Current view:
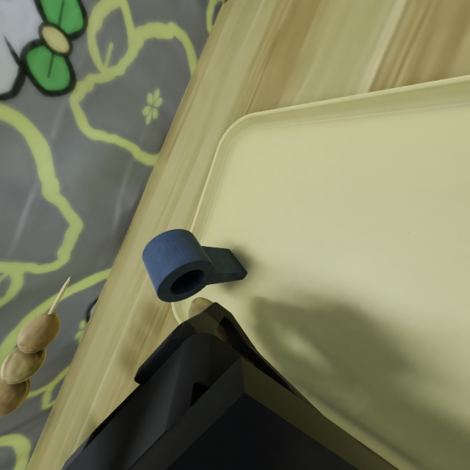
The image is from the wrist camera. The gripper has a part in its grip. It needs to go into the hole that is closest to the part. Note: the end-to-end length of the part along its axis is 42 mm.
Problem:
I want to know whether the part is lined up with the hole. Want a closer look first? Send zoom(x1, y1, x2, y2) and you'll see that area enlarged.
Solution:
zoom(140, 240, 240, 340)
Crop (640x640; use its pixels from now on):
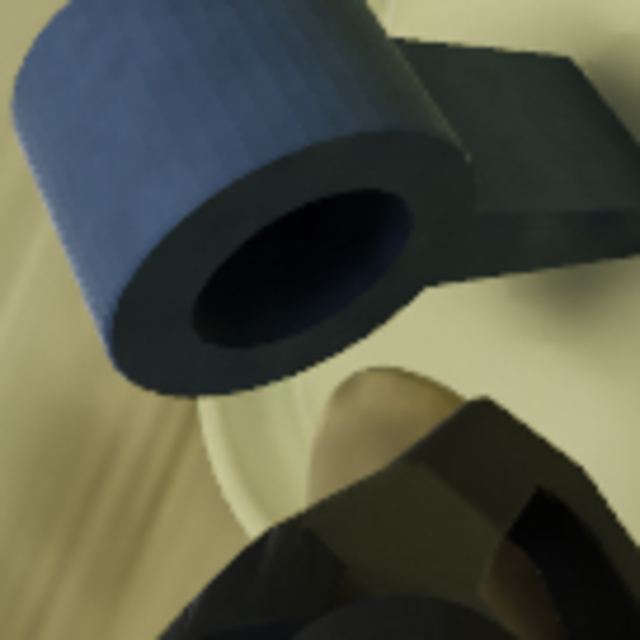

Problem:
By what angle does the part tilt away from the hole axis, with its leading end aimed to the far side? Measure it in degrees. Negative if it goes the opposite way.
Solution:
-4

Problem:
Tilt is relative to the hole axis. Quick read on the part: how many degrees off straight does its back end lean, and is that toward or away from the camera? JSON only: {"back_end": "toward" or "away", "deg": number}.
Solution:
{"back_end": "away", "deg": 4}

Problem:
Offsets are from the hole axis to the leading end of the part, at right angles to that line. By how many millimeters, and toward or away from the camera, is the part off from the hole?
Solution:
4.4 mm away from the camera.

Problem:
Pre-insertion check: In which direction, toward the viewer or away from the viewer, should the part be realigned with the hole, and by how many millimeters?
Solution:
Toward the viewer, 4.4 mm

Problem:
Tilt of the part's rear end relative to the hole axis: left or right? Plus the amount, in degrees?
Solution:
left, 2°

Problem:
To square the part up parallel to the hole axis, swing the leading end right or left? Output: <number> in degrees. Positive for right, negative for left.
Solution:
-2

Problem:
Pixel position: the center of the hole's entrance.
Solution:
(305, 269)

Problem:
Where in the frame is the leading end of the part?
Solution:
(353, 376)

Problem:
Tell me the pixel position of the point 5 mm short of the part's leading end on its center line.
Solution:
(374, 418)

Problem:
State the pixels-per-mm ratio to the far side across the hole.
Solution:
4.9

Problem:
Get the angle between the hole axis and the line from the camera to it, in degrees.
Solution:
59°

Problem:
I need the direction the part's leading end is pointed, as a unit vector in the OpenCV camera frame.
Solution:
[-0.51, -0.69, 0.51]

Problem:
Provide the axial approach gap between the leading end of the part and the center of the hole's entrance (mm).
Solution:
11.3 mm

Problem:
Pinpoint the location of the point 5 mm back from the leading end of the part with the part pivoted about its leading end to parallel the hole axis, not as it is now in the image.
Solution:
(374, 416)

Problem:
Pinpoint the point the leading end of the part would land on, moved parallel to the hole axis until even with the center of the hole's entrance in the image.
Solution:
(308, 292)
